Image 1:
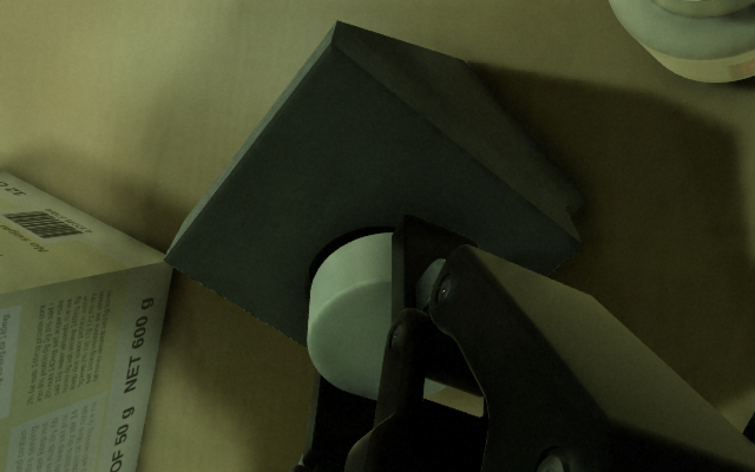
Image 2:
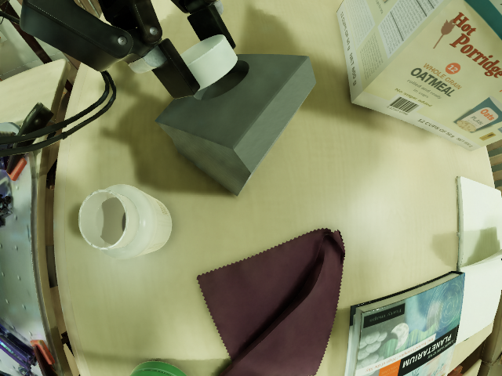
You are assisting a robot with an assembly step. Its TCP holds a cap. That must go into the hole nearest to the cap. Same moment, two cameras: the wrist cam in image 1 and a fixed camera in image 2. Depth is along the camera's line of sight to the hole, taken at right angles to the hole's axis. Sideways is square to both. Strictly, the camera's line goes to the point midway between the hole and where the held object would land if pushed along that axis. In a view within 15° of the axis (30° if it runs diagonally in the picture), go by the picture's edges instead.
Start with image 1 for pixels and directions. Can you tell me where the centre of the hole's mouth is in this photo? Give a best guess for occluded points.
(381, 292)
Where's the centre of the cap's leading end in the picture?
(391, 297)
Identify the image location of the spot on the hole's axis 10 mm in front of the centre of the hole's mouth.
(381, 313)
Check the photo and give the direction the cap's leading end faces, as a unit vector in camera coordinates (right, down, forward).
[-0.02, -0.59, 0.81]
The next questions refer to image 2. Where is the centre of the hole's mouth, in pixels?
(220, 78)
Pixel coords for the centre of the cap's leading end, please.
(208, 73)
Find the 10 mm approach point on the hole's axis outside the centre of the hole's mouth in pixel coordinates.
(213, 68)
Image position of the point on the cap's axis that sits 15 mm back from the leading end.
(196, 56)
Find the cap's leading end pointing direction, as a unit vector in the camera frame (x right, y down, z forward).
[0.42, 0.53, 0.74]
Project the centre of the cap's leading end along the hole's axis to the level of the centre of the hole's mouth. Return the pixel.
(215, 84)
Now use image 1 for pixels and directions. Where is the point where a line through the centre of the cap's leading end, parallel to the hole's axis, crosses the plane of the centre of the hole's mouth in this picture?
(391, 275)
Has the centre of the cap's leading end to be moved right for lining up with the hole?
No
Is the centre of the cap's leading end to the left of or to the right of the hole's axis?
Right
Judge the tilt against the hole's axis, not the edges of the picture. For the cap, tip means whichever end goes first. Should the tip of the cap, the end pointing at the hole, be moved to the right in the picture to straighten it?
Yes
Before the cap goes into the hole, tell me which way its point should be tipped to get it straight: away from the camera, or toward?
Away
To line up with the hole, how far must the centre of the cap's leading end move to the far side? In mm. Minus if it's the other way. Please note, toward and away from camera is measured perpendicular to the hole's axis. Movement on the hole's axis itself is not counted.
6.2
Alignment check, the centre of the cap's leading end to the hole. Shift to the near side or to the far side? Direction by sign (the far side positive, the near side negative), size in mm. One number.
6.2
